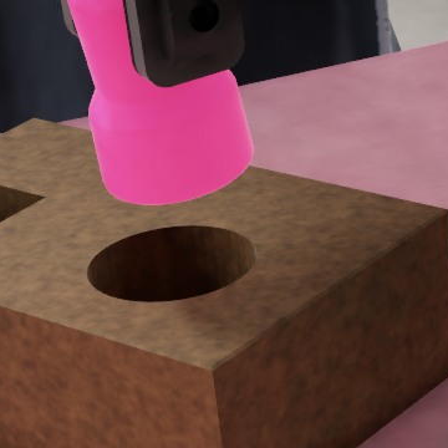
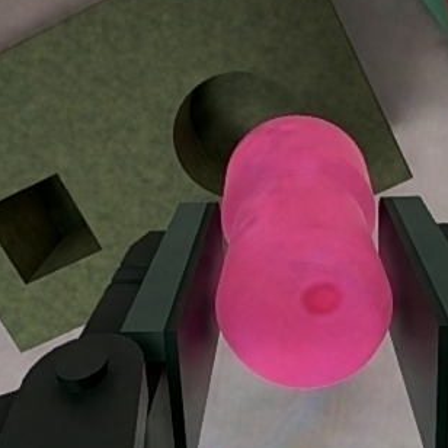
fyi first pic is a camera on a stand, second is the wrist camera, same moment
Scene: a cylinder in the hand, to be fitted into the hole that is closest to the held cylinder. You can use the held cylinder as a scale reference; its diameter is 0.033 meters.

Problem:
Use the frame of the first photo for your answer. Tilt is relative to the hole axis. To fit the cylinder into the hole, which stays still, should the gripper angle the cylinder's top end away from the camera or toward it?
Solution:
Angle the top end 2 degrees away from the camera.
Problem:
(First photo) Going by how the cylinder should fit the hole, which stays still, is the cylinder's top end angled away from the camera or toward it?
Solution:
The top end is angled 2 degrees toward the camera.
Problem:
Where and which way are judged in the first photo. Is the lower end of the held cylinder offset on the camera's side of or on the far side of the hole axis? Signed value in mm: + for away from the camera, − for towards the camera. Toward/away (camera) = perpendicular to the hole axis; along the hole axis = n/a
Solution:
-14.9
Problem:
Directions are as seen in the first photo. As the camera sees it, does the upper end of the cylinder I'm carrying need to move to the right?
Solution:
Yes
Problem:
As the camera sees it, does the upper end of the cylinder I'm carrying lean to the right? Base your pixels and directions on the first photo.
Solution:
No
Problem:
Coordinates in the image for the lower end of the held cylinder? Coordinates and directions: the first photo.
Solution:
[180, 172]
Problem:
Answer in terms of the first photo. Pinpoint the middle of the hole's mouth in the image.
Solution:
[171, 262]
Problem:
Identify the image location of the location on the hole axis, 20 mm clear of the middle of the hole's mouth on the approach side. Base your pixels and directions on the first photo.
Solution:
[160, 182]
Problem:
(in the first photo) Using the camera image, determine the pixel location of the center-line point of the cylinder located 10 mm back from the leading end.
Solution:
[169, 130]
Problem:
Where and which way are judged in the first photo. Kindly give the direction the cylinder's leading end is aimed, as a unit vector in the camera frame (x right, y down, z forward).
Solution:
[0.22, 0.86, 0.47]
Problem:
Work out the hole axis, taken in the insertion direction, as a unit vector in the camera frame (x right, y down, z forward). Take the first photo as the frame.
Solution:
[0.13, 0.89, 0.44]
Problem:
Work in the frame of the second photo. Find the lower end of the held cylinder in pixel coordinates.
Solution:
[296, 177]
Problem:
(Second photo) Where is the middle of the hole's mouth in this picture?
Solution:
[239, 137]
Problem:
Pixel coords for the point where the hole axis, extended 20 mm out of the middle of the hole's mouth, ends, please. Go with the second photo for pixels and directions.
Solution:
[233, 161]
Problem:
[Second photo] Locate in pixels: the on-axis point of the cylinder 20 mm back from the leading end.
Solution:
[299, 224]
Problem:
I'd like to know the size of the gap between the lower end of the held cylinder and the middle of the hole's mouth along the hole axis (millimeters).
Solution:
28.1
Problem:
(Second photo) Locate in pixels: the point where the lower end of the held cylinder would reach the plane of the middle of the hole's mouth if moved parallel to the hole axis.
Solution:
[293, 139]
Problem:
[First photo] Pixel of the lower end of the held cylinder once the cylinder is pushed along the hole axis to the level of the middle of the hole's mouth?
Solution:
[195, 288]
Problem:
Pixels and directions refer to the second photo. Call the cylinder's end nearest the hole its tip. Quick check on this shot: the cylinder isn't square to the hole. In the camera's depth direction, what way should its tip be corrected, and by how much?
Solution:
Away from the camera, 6°
